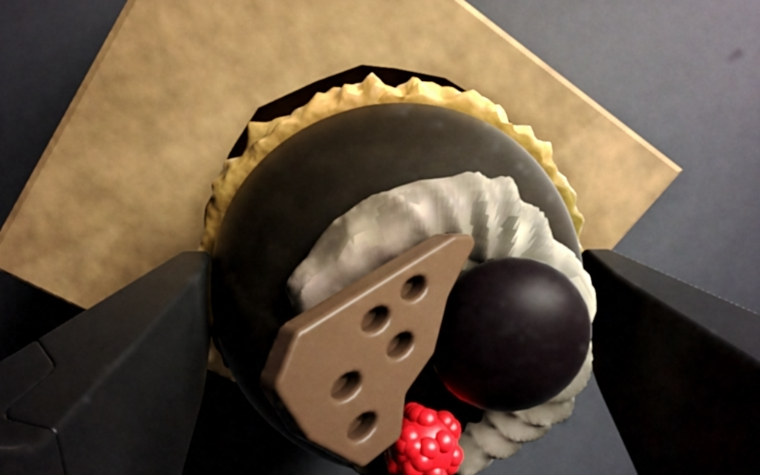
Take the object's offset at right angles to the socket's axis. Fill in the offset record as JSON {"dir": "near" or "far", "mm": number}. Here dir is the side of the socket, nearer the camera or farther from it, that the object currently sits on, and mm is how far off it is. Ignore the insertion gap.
{"dir": "near", "mm": 4.1}
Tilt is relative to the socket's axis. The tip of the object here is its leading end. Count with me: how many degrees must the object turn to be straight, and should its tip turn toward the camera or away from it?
4 degrees, toward the camera.
